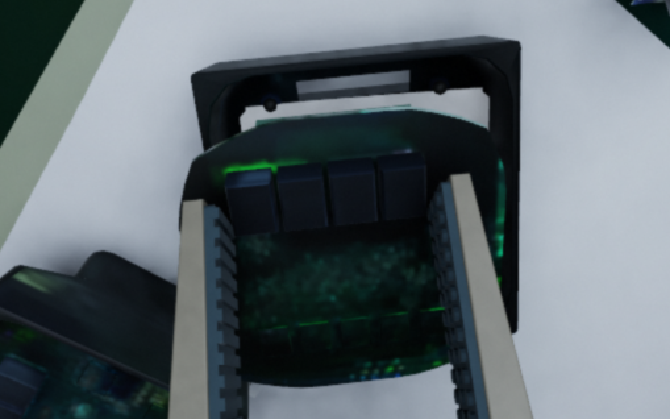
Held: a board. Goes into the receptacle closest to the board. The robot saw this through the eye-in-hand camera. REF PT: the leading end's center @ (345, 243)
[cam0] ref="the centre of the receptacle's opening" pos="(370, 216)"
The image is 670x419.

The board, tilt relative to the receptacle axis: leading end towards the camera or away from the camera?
towards

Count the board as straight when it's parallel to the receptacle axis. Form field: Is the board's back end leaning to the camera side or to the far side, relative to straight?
The back end leans 8° to the far side.

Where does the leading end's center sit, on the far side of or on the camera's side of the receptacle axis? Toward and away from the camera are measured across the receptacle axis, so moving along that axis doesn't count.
far side

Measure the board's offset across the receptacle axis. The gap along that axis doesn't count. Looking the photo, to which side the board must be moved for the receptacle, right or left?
Right

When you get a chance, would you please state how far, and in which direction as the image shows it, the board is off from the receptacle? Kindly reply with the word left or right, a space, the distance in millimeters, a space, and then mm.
left 8.1 mm

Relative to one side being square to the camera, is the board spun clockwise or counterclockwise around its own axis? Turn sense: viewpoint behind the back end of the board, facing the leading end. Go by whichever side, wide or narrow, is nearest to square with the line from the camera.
clockwise
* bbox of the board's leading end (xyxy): [256, 103, 416, 356]
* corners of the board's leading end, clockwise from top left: (256, 118), (409, 103), (416, 342), (294, 356)
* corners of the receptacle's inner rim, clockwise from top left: (197, 80), (514, 48), (512, 329), (248, 358)
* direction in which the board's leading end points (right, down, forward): [-0.09, -0.48, 0.87]
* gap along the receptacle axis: 7.1 mm
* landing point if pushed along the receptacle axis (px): (344, 233)
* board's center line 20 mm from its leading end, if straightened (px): (350, 279)
